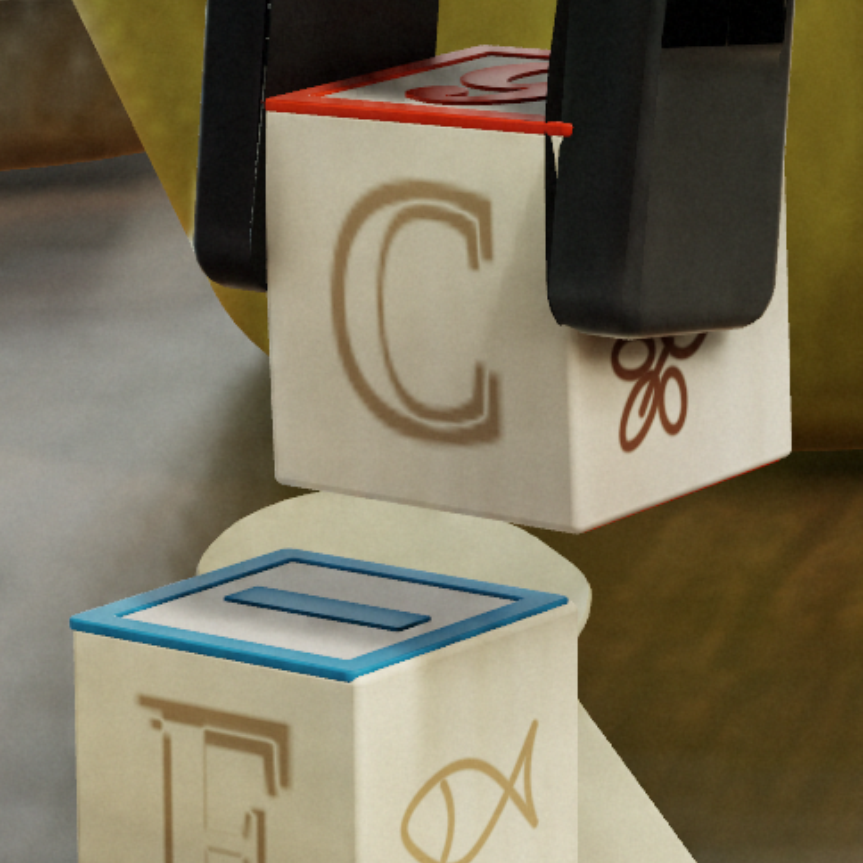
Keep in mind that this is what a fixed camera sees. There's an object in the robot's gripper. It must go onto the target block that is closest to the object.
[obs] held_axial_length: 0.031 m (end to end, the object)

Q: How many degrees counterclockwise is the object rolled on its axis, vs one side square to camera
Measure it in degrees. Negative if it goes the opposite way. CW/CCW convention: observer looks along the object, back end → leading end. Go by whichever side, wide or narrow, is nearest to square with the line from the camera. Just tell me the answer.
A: -35

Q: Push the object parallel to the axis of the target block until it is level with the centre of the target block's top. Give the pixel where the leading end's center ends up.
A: (535, 616)

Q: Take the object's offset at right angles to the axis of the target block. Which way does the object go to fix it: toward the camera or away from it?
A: Away from the camera, 4.4 mm.

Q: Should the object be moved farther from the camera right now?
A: Yes

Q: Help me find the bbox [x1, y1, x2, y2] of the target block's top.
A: [62, 540, 580, 675]

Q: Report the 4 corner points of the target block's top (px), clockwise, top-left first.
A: (62, 616), (284, 540), (580, 592), (362, 675)

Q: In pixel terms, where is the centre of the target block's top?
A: (322, 604)

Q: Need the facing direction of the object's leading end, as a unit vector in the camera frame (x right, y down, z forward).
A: [0.03, 0.97, 0.23]

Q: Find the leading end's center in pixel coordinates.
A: (534, 471)

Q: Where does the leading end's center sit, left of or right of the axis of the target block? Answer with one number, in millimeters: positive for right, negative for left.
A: 16.6
